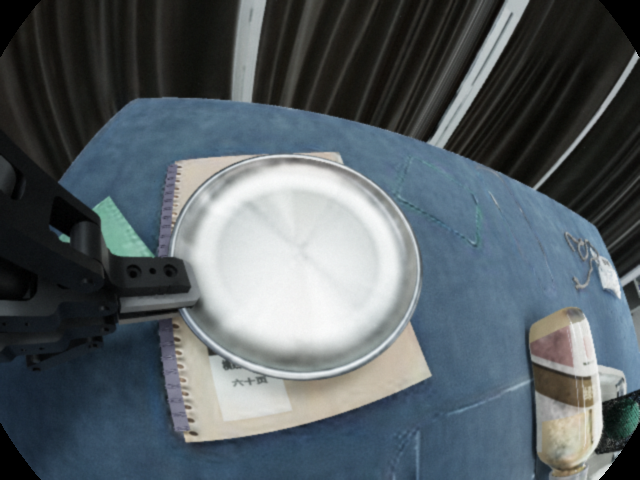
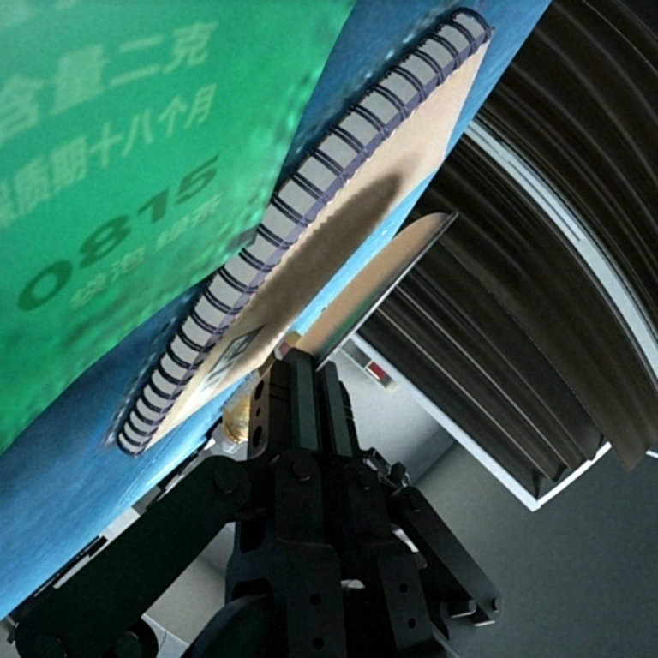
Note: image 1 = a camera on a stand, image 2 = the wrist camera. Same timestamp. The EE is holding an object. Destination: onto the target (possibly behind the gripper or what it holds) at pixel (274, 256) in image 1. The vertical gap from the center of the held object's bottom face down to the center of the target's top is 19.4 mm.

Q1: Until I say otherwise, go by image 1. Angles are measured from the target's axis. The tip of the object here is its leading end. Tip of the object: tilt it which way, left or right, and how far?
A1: 3° to the left

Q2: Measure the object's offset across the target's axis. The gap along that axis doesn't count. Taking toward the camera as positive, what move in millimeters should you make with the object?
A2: -3.9 mm

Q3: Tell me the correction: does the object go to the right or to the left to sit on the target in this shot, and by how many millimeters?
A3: To the left, 13.9 millimeters

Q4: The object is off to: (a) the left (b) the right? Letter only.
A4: b

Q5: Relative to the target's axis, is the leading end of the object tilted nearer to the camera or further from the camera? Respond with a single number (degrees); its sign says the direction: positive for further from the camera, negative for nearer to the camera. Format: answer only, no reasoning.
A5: 0

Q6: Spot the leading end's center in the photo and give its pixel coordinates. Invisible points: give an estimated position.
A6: [300, 251]

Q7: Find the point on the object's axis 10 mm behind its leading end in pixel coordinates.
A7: [302, 241]

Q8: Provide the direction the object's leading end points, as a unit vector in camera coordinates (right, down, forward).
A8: [-0.17, 0.55, 0.82]

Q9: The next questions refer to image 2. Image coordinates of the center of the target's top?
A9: [321, 265]

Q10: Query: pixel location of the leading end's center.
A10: [342, 304]

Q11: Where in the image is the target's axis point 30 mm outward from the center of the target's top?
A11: [368, 308]

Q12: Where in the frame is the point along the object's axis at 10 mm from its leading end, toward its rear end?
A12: [357, 317]

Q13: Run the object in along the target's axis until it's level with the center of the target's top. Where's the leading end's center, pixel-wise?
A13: [314, 278]

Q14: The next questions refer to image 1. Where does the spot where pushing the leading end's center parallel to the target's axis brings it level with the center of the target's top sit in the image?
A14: [295, 266]
